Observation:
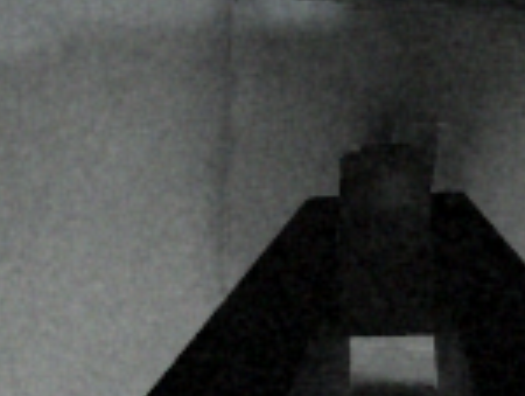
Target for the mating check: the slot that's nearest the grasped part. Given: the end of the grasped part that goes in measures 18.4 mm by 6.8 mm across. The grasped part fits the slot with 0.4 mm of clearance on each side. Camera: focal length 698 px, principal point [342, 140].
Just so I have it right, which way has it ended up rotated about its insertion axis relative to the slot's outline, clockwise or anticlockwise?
Anticlockwise
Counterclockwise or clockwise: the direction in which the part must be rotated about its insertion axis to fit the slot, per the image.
clockwise
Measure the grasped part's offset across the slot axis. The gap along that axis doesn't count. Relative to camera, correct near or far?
Near
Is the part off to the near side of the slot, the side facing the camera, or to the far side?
far
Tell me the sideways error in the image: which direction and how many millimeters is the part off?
Left, 4 mm
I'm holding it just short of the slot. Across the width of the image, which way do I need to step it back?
To the right.
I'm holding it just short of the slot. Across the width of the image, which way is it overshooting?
To the left.
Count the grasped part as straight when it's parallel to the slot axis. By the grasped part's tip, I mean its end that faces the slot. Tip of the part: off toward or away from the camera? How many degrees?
Away, 6°
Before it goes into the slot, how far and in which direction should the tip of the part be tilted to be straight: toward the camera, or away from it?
6° toward the camera
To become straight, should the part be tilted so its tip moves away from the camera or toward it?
It should be tilted so its tip moves toward the camera.
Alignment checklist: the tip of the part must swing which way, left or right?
left
